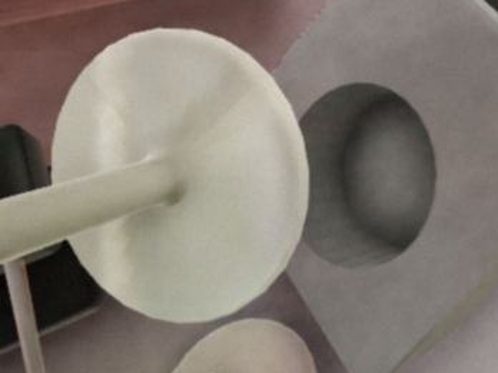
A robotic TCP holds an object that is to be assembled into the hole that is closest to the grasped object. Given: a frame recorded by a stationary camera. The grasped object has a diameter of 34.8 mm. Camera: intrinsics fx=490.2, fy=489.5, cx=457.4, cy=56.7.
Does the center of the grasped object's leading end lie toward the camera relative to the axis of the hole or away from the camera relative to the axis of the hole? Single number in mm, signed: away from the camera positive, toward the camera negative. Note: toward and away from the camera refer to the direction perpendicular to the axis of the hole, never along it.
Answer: -2.8

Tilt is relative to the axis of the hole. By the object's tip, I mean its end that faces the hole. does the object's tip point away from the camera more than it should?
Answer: yes

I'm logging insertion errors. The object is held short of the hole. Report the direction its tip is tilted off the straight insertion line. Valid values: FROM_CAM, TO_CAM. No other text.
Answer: FROM_CAM

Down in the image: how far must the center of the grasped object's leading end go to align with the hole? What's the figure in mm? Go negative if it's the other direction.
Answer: 1.8

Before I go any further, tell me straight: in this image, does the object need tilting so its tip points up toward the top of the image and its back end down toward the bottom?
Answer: No

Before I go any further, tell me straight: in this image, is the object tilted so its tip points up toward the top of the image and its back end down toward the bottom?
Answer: Yes

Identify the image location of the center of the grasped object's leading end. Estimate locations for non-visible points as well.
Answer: [180, 172]

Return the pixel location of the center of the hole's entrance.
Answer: [354, 173]

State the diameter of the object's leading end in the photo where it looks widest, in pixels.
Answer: 287 px

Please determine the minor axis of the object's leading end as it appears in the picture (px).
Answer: 240 px

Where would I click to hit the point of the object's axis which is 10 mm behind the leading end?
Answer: [104, 197]

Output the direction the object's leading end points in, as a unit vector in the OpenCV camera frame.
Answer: [0.22, -0.02, 0.97]

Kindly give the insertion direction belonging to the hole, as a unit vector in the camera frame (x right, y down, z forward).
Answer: [0.40, 0.16, 0.90]

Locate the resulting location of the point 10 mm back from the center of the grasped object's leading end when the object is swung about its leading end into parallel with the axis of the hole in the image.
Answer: [92, 177]

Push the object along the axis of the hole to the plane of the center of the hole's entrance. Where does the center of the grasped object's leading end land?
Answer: [366, 162]
